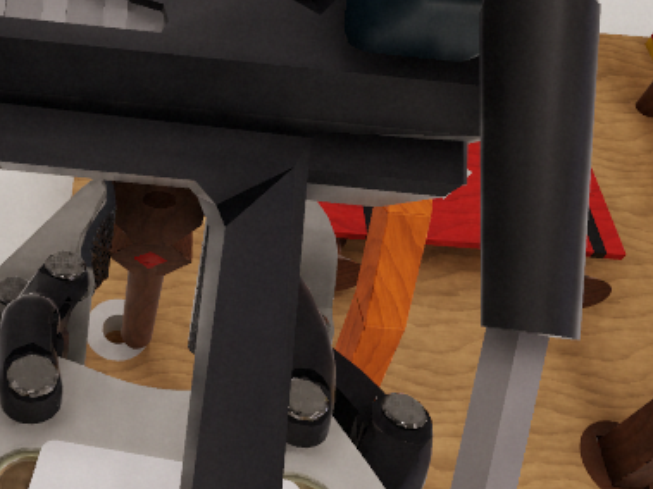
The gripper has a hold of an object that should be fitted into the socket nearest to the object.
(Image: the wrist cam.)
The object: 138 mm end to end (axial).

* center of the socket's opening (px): (117, 329)
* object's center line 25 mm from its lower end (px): (140, 310)
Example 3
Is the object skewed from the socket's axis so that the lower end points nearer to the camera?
no
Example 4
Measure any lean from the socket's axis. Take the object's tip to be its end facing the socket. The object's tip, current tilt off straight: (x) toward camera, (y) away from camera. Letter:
y
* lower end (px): (136, 337)
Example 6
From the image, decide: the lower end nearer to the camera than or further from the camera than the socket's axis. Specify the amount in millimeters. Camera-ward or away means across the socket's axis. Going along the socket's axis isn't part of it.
5.0 mm nearer
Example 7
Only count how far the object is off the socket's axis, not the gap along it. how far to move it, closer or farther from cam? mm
farther, 5.0 mm
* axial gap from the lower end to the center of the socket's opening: 5.7 mm
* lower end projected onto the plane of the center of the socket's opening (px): (135, 344)
